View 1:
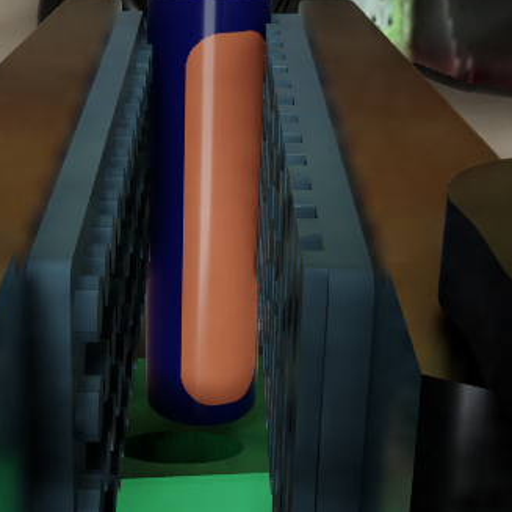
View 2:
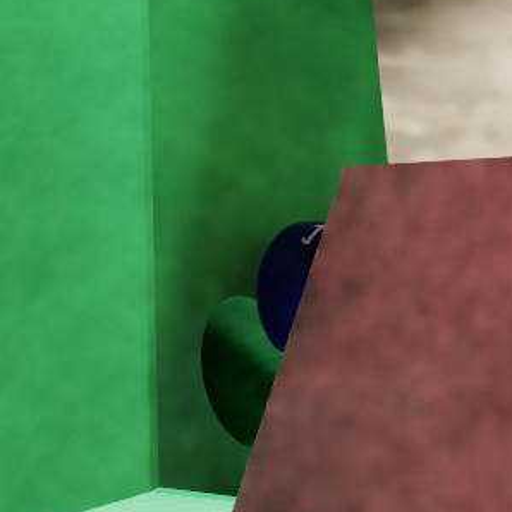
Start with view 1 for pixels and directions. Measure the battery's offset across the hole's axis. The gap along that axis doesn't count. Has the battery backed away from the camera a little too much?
Yes

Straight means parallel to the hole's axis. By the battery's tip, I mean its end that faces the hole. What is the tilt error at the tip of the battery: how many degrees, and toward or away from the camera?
15° away from the camera

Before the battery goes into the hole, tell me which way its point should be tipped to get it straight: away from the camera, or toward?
Toward

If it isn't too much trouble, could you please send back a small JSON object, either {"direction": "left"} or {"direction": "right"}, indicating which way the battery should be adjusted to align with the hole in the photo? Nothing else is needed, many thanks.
{"direction": "left"}

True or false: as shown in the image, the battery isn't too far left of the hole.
True

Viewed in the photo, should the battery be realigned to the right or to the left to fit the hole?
Left
